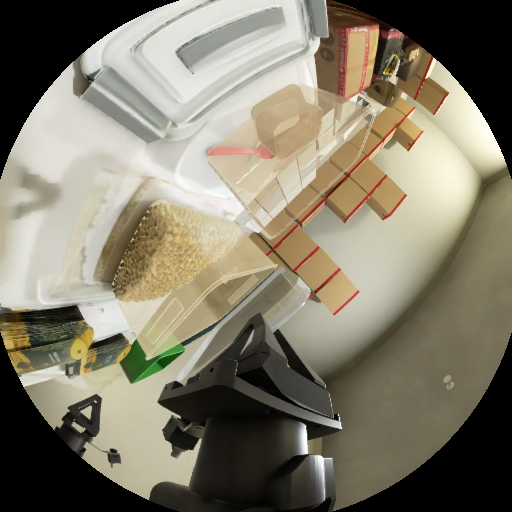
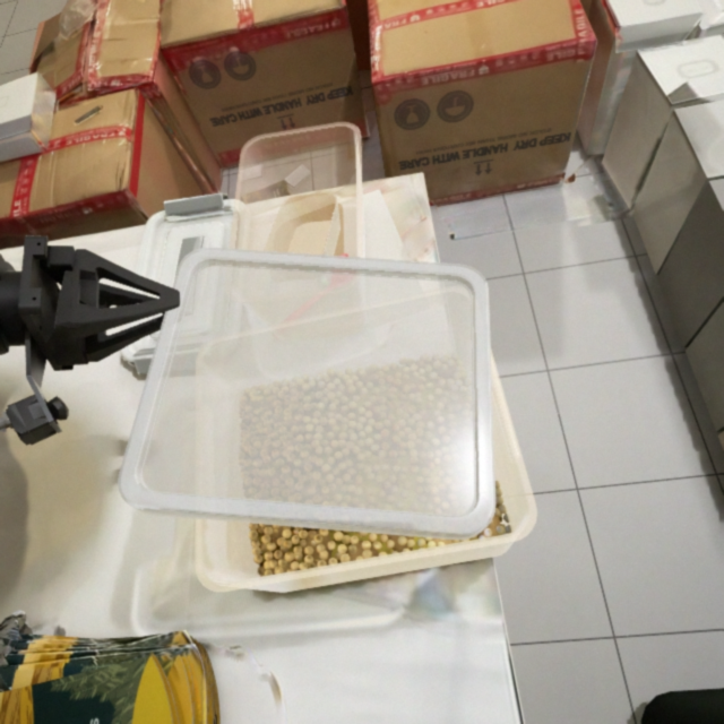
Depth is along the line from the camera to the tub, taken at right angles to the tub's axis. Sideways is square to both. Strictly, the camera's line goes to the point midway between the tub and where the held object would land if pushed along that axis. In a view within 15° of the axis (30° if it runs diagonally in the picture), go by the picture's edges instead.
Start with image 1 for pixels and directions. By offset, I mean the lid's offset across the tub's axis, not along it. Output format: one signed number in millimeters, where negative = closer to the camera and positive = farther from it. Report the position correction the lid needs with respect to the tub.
23.6
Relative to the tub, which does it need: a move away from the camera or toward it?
away
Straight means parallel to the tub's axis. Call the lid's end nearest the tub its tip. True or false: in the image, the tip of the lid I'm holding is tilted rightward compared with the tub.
False
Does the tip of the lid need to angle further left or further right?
Further right
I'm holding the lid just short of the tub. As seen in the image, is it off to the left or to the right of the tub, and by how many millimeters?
To the right, 17.7 mm
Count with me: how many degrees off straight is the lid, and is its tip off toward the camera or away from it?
9.3 degrees, toward the camera.
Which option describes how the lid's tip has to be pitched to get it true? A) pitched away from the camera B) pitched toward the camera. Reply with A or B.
A
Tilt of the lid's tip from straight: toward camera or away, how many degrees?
Toward, 9.3°
